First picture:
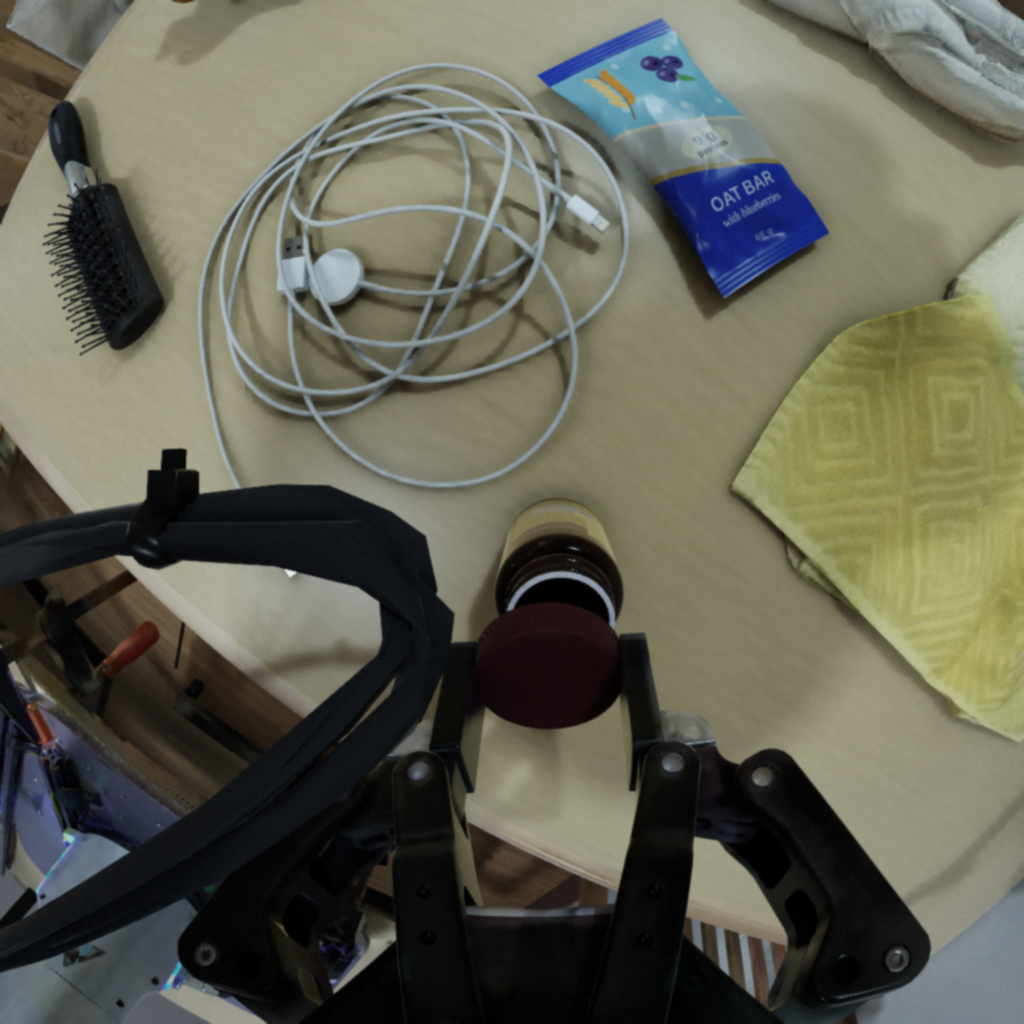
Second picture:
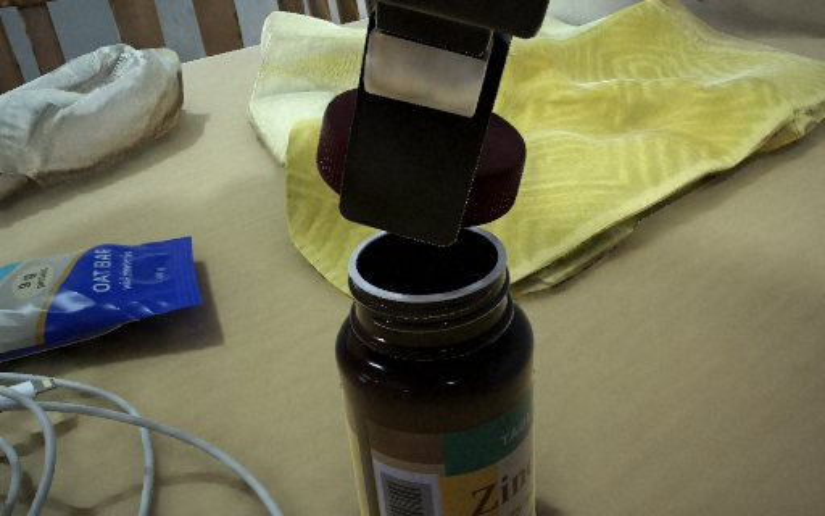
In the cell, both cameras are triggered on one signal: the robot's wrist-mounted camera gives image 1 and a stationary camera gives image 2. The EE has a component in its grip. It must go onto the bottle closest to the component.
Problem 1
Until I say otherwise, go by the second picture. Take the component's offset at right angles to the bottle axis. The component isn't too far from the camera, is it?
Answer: No, it isn't.
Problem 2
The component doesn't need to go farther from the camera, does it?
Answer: Yes, it does.
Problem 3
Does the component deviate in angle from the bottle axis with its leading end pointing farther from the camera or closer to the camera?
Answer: farther
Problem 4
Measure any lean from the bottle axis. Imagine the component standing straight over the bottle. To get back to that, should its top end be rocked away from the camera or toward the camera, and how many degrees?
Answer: Away from the camera, 4.6 degrees.
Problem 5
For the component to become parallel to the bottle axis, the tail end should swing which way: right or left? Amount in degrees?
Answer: left, 15.3 degrees
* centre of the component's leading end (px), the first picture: (548, 657)
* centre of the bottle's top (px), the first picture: (560, 623)
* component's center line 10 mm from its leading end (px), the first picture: (548, 684)
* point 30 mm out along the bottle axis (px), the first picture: (562, 672)
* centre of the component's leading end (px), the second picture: (417, 173)
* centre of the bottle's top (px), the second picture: (427, 256)
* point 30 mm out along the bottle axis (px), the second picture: (416, 127)
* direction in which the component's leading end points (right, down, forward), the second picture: [-0.19, 0.82, 0.55]
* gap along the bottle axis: 21 mm
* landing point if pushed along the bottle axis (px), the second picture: (424, 264)
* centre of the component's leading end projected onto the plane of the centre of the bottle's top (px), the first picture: (548, 624)
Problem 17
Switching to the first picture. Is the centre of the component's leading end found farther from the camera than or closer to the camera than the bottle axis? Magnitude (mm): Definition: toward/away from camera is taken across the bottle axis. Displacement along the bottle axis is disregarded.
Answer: 0 mm
